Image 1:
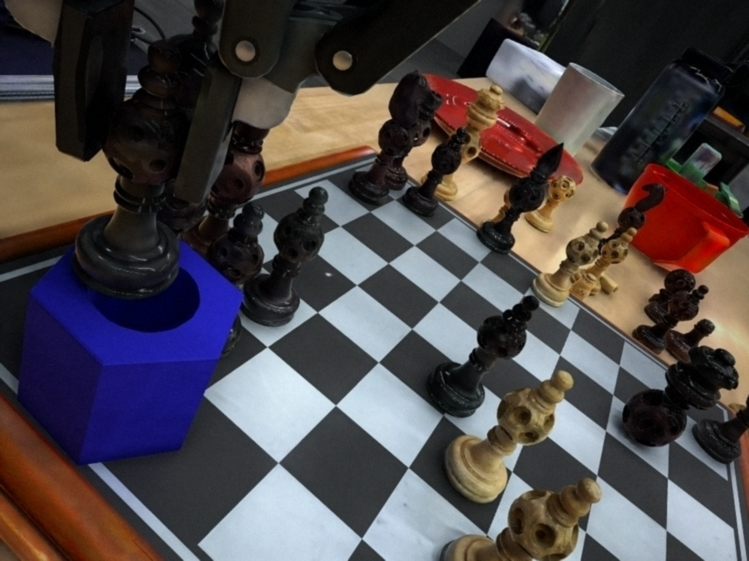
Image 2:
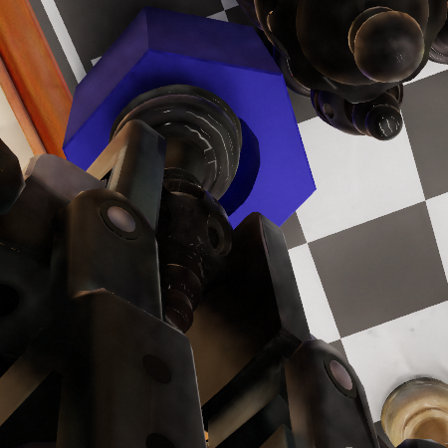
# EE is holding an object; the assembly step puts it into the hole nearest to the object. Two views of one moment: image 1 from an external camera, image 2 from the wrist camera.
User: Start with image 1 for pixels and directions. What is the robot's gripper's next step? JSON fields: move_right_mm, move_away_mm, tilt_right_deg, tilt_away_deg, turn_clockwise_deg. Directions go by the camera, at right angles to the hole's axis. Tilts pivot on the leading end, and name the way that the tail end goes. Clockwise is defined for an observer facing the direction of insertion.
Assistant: {"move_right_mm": 7.1, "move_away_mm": -4.9, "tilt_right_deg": 3, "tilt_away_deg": 3, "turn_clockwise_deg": 0}
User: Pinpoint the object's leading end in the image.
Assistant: (129, 264)
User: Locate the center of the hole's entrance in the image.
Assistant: (149, 292)
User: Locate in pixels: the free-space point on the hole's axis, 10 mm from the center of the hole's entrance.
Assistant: (156, 267)
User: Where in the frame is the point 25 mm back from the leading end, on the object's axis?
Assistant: (140, 198)
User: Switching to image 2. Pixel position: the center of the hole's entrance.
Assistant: (193, 170)
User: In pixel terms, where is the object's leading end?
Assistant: (177, 147)
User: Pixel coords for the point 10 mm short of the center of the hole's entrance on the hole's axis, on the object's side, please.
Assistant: (196, 187)
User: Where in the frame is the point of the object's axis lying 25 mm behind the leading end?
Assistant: (175, 194)
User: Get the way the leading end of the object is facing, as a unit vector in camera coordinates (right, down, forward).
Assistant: [-0.03, -0.41, 0.91]
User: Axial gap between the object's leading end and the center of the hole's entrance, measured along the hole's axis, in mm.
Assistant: 4.6 mm
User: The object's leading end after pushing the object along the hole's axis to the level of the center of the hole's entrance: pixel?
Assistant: (176, 139)
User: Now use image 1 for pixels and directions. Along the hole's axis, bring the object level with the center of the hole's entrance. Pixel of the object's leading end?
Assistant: (127, 276)
